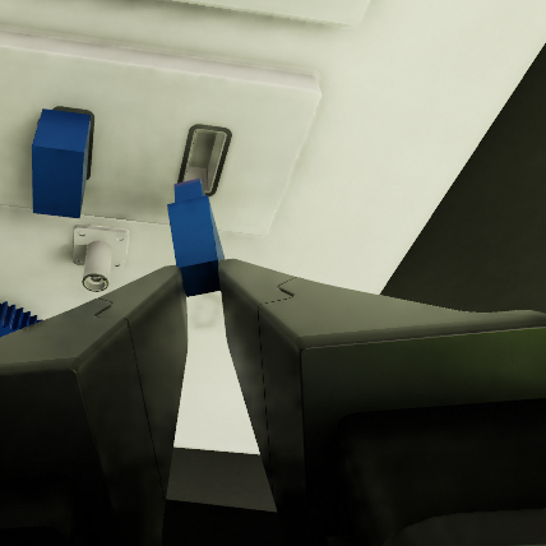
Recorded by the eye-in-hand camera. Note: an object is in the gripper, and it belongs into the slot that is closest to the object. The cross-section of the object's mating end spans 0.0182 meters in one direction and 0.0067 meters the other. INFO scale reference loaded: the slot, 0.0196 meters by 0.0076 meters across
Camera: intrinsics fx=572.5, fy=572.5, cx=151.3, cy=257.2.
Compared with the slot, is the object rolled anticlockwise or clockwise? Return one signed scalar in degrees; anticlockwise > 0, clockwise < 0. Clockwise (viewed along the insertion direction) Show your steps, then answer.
Across its leading end, its midline runs from x=182, y=212 to x=208, y=206
Matched to the slot, that would run from x=182, y=207 to x=208, y=210
So it's rolled about 24° anticlockwise
Answer: +24
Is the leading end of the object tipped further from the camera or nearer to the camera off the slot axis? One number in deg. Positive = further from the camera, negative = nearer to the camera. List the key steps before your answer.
Leading end at x=195, y=209
20 mm back along its center line: x=200, y=261
If it were straight, that would be at x=197, y=265
The difference has a component of 4.0 px nearer to the camera
At about 2.95 px/mm, that's 4.0 / 2.95 = 1.4 mm
Its rear end leans asin(1.4 / 20) = 4° that way, so its leading end points further from the camera
Answer: +4
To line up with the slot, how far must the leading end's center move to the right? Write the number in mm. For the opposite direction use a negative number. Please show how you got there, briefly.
Leading end at x=195, y=209, slot at x=203, y=162
Gap along the axis ≈ 14.3 mm
Pushed straight in, it lands at x=193, y=174
Its miss has a component of 9.8 px to the left
Scale that way ≈ 3.69 px/mm
Offset = 9.8 / 3.69 = 2.7 mm
Answer: +2.7
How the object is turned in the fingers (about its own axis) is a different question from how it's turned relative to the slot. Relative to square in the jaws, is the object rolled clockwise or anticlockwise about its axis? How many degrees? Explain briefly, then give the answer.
Across its leading end, its midline runs from x=182, y=212 to x=208, y=206
Square in the fingers, that would run from x=182, y=210 to x=208, y=207
So it's rolled about 7° anticlockwise
Answer: Anticlockwise, 7°
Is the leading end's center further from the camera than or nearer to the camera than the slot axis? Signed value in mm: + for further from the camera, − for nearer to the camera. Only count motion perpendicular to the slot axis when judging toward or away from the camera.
+4.0
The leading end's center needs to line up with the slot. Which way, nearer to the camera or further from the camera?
Nearer
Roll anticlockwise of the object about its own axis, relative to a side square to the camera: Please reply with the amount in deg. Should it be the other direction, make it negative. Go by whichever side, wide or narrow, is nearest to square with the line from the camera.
+9
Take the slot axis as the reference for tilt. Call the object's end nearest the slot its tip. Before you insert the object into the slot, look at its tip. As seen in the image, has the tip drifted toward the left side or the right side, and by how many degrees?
The left side, 2 degrees
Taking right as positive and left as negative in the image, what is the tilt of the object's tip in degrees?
-2°
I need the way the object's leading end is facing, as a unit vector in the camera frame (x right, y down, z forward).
[0.00, -0.67, 0.74]
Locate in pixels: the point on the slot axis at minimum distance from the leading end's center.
x=205, y=196
